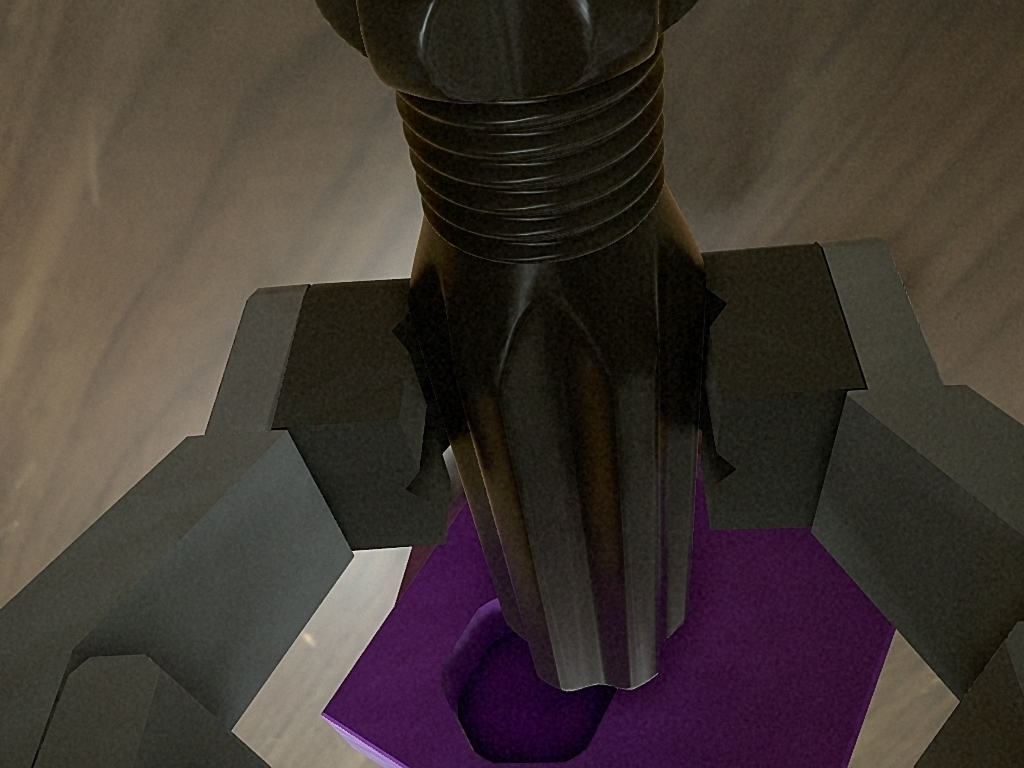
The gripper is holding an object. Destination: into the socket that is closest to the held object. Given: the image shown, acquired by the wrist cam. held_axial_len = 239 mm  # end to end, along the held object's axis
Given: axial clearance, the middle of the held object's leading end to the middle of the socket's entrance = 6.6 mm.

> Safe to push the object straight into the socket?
No. Swing the object's tail end 3.5° nearer to the camera, pivoting on its leading end. Move the object 10.0 mm to the left and 3.0 mm nearer to the camera. Then guide it straight in.
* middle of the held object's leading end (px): [597, 620]
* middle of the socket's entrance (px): [529, 674]
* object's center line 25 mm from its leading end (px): [584, 516]
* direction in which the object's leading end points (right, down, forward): [0.13, 0.65, 0.75]
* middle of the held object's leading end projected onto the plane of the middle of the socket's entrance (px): [598, 638]
